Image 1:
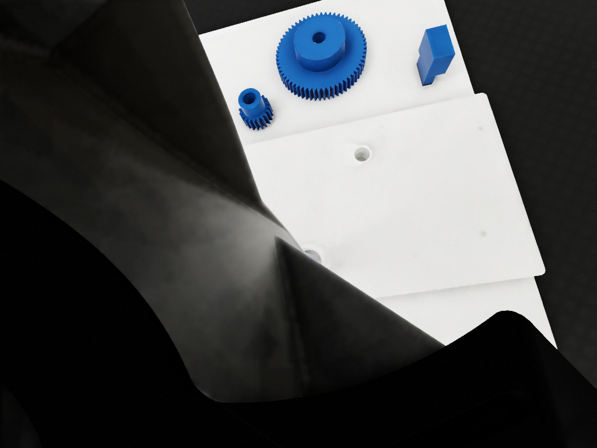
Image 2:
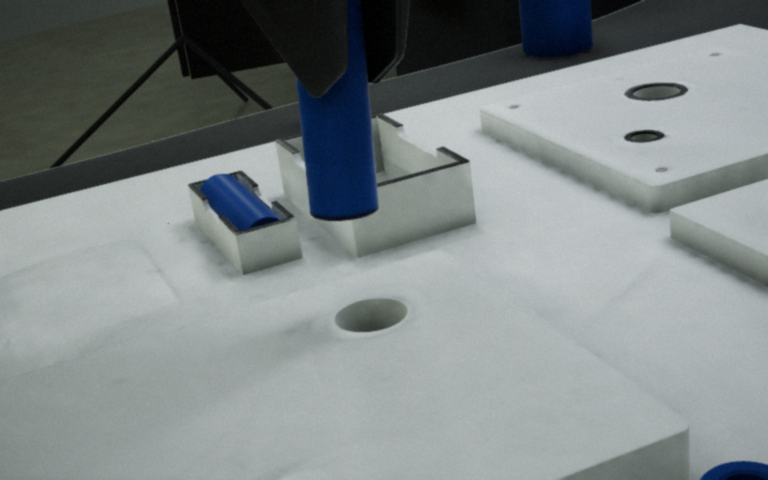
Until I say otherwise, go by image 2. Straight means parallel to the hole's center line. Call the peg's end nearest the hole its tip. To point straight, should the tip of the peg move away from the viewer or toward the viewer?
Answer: away
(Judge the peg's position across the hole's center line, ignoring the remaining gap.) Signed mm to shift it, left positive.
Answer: -2.5 mm
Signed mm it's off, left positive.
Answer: 2.5 mm
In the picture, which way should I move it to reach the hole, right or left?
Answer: right
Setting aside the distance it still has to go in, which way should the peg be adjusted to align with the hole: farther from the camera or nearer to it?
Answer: Nearer
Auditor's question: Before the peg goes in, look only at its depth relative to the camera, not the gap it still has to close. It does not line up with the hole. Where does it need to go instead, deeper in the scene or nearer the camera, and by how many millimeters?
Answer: Nearer the camera, 3.5 mm
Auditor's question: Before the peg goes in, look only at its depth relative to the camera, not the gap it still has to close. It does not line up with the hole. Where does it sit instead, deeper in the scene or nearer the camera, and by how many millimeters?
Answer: Deeper in the scene, 3.5 mm
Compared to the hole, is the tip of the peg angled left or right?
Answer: Left.
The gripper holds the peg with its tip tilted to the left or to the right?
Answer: The tip is tilted to the left.
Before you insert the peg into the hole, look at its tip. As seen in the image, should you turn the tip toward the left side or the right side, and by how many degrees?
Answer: The right side, 3 degrees
